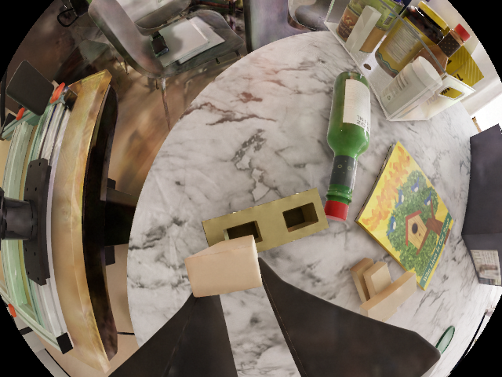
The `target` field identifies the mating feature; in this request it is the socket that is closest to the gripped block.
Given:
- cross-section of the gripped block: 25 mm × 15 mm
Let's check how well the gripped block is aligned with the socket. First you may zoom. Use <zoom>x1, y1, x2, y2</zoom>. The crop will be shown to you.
<zoom>180, 200, 280, 300</zoom>
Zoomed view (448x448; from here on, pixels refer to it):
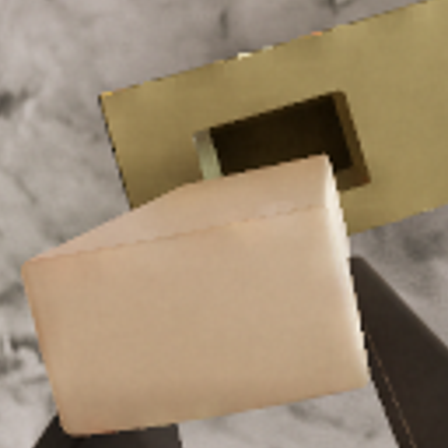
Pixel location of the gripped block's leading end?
[263, 214]
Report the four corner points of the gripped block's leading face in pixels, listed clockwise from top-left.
[179, 185], [327, 153], [348, 241], [200, 273]
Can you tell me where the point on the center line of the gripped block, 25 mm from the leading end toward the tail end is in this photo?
[249, 236]
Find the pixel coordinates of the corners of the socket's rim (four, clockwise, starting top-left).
[191, 133], [343, 88], [372, 183], [219, 228]
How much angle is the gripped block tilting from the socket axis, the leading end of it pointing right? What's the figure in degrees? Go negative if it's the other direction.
3.4
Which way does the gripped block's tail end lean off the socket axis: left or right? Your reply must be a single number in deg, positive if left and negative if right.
3.4
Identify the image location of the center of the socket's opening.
[281, 159]
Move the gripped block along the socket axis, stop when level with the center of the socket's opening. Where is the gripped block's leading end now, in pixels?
[263, 212]
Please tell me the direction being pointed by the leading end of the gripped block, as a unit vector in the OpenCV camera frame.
[0.01, 0.19, 0.98]
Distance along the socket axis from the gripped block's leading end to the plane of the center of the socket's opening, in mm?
Hard to tell from nearly end-on: probably 0 to 9 mm. A side view would help.
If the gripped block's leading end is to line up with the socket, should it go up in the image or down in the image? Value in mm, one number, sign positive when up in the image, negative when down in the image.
9.0
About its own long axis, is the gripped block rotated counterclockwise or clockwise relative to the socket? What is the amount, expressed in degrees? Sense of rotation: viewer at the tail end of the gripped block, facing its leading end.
3.4° clockwise
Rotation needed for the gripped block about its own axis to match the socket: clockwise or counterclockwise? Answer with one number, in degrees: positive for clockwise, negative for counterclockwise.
-3.4
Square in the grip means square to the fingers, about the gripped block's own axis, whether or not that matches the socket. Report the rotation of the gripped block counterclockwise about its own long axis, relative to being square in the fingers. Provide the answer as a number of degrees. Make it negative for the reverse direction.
-6.2
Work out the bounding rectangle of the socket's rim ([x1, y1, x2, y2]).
[191, 88, 372, 228]
